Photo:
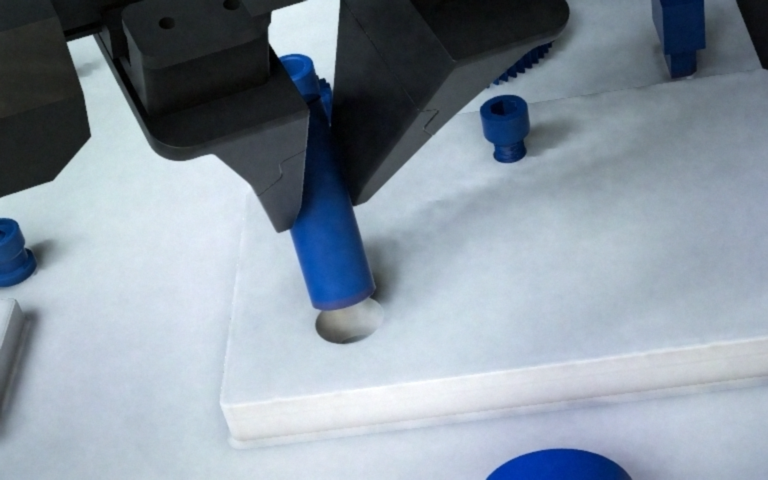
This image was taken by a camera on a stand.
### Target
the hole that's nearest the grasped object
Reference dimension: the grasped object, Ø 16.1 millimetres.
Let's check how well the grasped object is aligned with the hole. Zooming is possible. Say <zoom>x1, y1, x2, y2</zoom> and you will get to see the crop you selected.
<zoom>250, 160, 510, 420</zoom>
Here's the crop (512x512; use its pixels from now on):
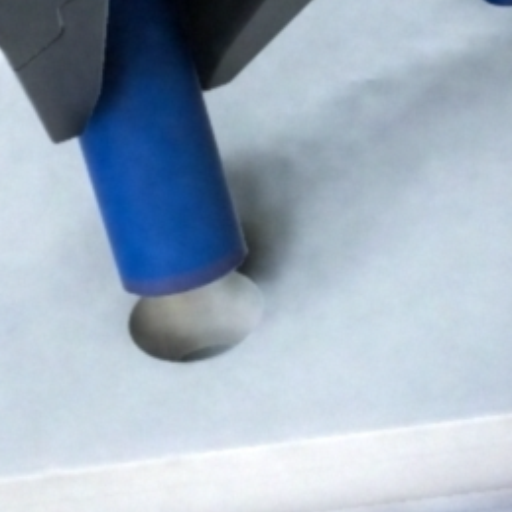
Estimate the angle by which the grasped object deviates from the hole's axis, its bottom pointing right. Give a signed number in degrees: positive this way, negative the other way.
1.1
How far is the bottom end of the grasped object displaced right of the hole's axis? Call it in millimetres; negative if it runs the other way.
0
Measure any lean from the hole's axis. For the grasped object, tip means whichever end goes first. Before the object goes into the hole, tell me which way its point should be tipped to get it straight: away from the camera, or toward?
Away
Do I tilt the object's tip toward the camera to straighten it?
No.
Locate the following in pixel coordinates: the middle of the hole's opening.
(195, 313)
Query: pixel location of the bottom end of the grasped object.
(185, 271)
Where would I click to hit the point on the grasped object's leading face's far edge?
(181, 252)
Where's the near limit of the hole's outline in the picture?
(207, 357)
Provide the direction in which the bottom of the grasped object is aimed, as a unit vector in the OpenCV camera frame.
[0.26, 0.92, 0.28]
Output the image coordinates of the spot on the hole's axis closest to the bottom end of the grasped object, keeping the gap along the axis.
(183, 271)
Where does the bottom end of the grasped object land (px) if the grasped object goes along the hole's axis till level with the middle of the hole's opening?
(197, 313)
